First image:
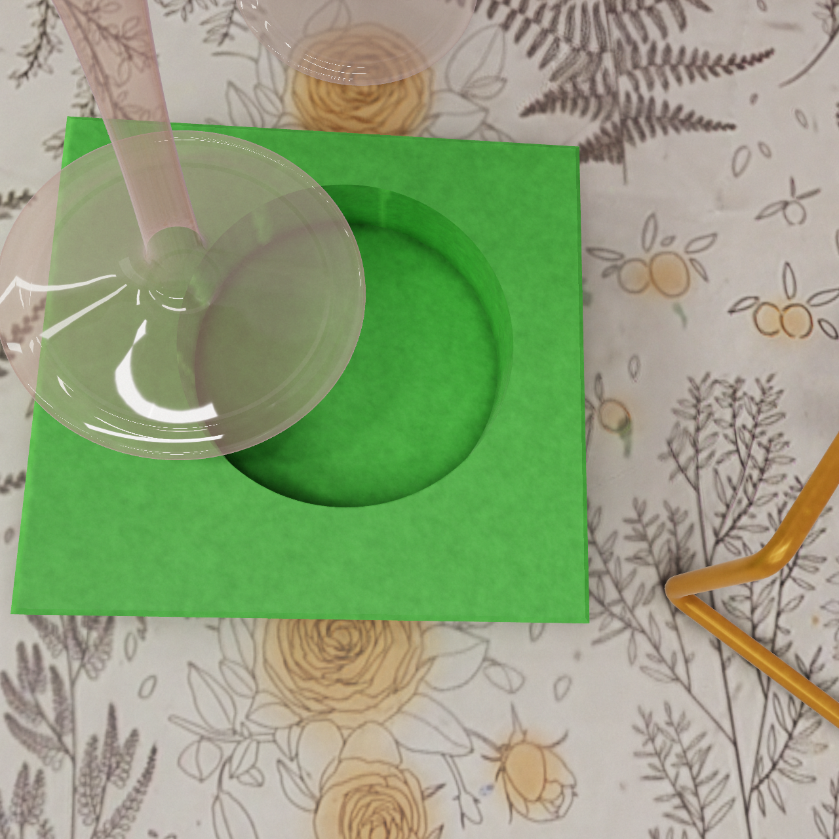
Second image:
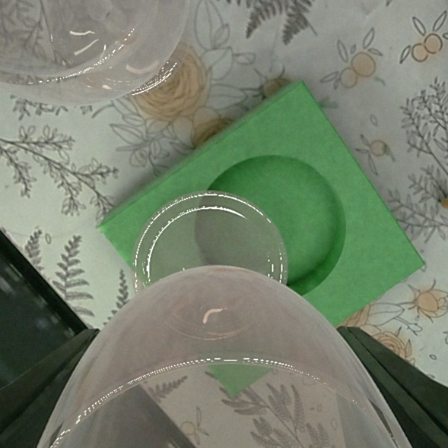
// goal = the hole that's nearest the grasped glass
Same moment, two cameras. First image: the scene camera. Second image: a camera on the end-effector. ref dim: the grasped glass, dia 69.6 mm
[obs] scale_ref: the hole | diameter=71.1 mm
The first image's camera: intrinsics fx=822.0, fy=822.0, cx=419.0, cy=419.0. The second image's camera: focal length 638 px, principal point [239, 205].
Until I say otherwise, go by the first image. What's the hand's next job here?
Tilt the grasped glass's tail end 5.0 degrees to the left and 4.5 degrees nearer to the camera, pivoting on its leading end. Shift the grasped glass 28.0 mm to the right and 15.2 mm nearer to the camera. Then slide it straight in.
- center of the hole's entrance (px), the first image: [347, 339]
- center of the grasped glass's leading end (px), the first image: [187, 289]
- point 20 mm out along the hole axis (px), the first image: [347, 308]
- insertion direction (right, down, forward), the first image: [-0.08, 0.20, 0.98]
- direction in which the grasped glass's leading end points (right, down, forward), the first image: [-0.14, 0.29, 0.95]
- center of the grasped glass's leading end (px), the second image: [209, 268]
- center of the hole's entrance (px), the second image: [270, 230]
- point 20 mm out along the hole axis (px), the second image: [276, 241]
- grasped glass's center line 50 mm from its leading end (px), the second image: [211, 291]
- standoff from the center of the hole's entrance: 12.3 mm
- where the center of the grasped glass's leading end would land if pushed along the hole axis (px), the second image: [209, 260]
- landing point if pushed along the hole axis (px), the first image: [198, 309]
